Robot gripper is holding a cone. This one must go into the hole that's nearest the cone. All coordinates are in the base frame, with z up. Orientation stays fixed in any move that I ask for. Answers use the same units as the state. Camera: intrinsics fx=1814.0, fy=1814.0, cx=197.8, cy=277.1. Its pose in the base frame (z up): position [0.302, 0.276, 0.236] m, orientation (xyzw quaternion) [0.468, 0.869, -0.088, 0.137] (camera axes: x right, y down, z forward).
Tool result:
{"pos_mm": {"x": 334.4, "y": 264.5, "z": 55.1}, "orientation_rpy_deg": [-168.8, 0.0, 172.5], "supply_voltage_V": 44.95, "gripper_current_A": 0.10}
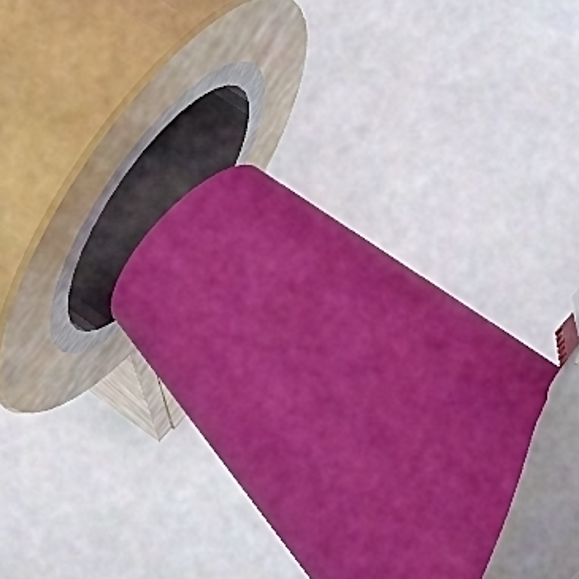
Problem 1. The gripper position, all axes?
{"x": 334.4, "y": 264.5, "z": 55.1}
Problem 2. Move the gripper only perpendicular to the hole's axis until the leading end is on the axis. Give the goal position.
{"x": 333.2, "y": 264.5, "z": 53.1}
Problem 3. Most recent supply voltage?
44.95 V
